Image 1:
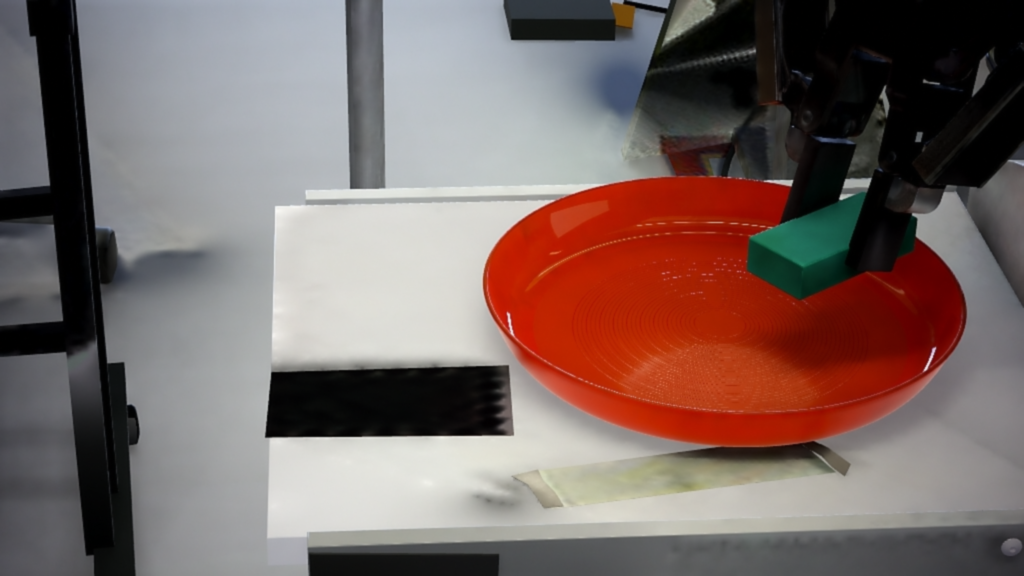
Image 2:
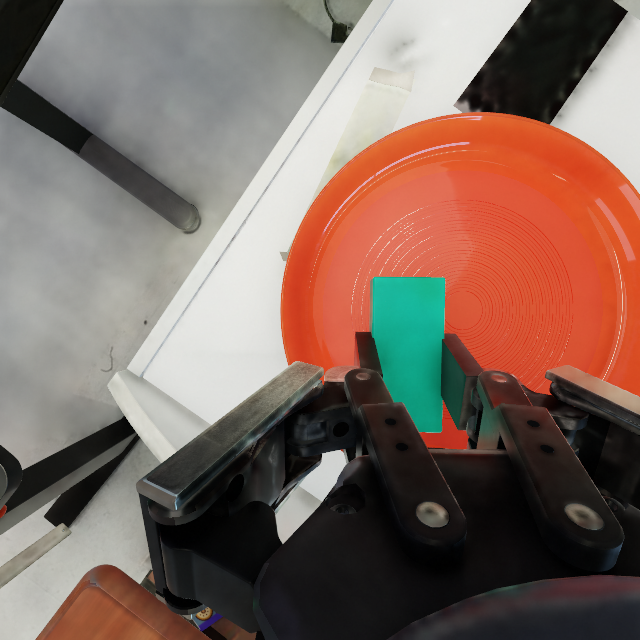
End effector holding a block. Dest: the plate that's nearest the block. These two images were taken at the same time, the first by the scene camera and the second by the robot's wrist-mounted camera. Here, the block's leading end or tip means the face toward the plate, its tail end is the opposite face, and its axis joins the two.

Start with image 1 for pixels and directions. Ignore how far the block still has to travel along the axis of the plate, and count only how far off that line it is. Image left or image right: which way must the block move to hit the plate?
Image left

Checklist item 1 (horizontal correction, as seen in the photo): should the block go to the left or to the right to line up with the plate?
Left

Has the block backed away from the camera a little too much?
No

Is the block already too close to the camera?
Yes
